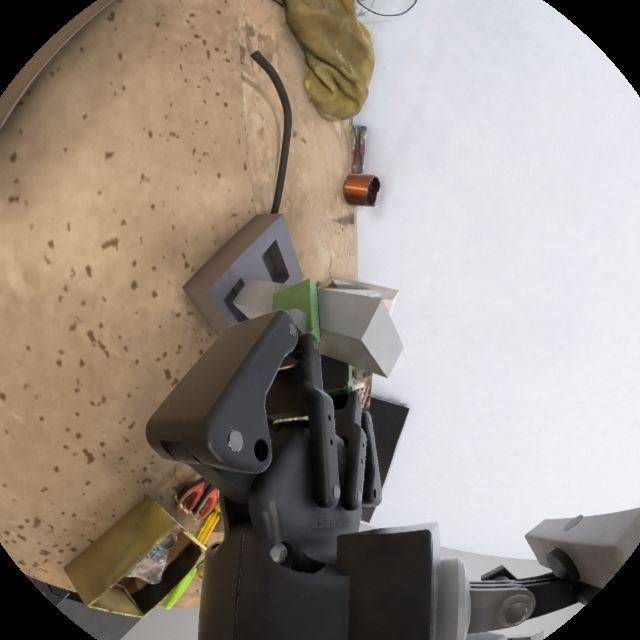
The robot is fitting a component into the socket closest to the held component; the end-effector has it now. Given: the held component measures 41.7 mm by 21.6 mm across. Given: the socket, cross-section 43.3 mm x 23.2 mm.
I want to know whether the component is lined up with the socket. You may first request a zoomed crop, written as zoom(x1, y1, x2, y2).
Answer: zoom(170, 160, 430, 420)
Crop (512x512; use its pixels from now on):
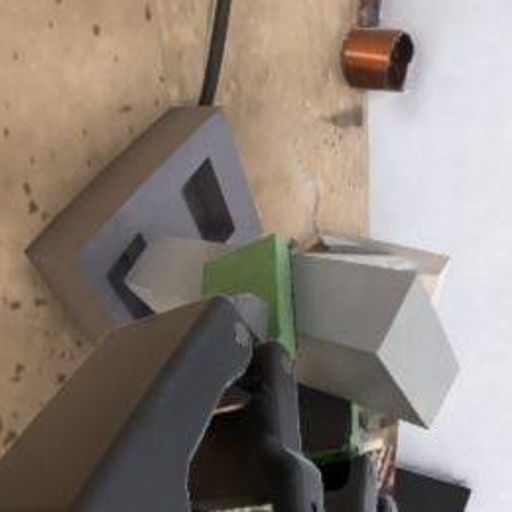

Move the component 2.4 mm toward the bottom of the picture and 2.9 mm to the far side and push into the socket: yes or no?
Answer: No. That move goes the wrong way. Tilt the component's back end 17° to the far side, pivoting on its leading end. Roll it 8° clockwise, as seen from its back end. Move the component 2.4 mm toward the bottom of the picture and 2.9 mm to the near side. Then guide it straight in.

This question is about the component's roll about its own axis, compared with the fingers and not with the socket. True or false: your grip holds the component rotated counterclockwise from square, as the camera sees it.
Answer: True

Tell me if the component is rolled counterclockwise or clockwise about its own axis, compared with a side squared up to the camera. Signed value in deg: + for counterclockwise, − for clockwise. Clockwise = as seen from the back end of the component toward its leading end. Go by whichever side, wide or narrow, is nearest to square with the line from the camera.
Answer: -26

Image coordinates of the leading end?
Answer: [171, 291]

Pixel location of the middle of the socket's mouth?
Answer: [144, 291]

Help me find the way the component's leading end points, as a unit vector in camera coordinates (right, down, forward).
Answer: [-0.72, -0.19, 0.67]

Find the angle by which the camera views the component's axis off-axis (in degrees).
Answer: 35°

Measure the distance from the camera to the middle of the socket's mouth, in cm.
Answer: 21.1 cm

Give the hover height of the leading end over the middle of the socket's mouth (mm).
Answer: 11.1 mm

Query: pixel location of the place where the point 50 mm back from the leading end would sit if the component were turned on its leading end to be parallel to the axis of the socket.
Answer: [284, 318]

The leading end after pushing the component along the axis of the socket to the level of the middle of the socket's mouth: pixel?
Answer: [150, 286]

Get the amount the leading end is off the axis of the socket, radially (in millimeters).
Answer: 3.7 mm
